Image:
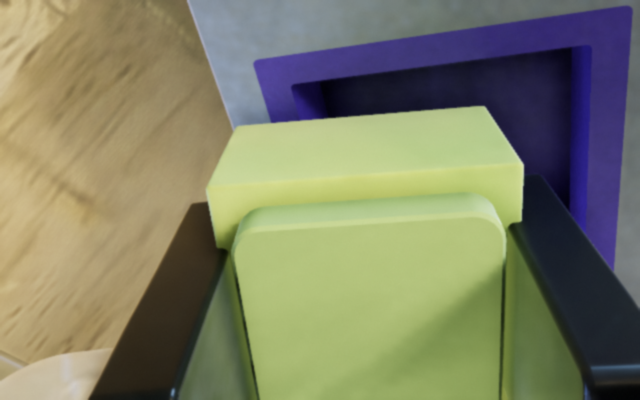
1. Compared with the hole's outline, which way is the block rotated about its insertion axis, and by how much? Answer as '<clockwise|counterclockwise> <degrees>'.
clockwise 6

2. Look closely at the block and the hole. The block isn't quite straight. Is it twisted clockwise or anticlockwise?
clockwise

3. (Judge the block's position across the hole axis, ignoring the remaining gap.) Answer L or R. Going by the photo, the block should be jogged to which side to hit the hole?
R

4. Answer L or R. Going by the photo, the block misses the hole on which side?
L

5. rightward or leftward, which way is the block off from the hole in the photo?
leftward

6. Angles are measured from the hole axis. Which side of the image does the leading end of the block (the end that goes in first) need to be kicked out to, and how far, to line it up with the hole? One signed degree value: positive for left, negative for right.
-7°

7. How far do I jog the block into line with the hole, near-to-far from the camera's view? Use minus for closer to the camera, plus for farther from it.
-4 mm

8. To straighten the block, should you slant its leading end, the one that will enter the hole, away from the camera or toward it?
toward
